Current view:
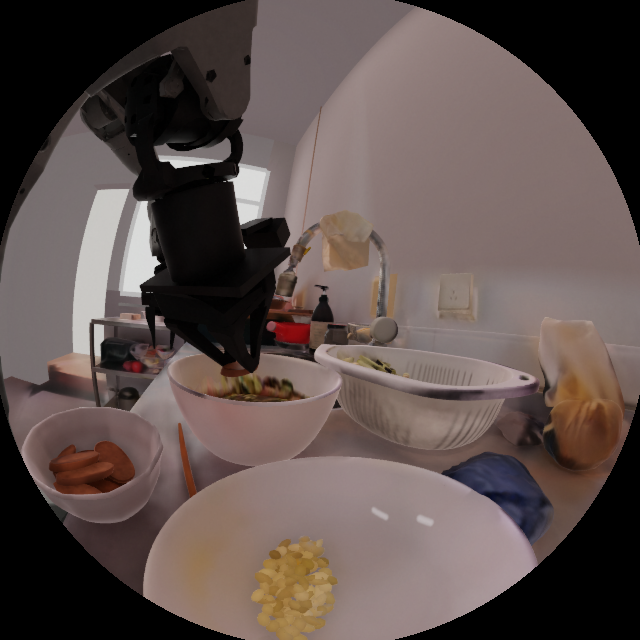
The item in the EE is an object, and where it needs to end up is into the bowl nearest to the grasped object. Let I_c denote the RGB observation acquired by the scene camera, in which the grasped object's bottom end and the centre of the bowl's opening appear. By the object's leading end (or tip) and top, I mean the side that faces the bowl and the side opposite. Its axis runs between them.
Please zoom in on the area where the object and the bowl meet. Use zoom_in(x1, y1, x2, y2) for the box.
zoom_in(40, 170, 400, 530)
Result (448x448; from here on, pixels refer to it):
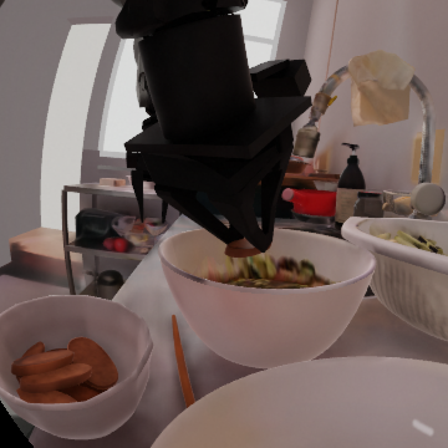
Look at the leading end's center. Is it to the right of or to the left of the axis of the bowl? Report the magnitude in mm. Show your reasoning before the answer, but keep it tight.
Leading end at (248, 250), bowl at (267, 248)
Gap along the axis ≈ 3.1 mm
Pushed straight in, it lands at (248, 253)
Its miss has a component of 18.3 px to the left
Scale that way ≈ 1.26 px/mm
Offset = 18.3 / 1.26 = 14.5 mm
=> left, 14.5 mm
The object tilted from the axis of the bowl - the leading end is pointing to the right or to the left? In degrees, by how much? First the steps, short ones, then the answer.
Leading end at (248, 250)
10 mm back along its center line: (249, 237)
If it were straight, that would be at (249, 237)
The difference has a component of 0.0 px to the right
At about 1.33 px/mm, that's 0.0 / 1.33 = 0.0 mm
Its top leans asin(0.0 / 10) = 0° that way
=> 0 deg
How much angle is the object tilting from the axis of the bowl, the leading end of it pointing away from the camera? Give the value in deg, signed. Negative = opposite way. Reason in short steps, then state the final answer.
If it were straight, the object would be seen about 75° from end-on
It's seen about 75° from end-on
Its top leans 75 - 75 = 0°
=> 0
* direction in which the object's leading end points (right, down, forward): [-0.09, 1.00, 0.00]
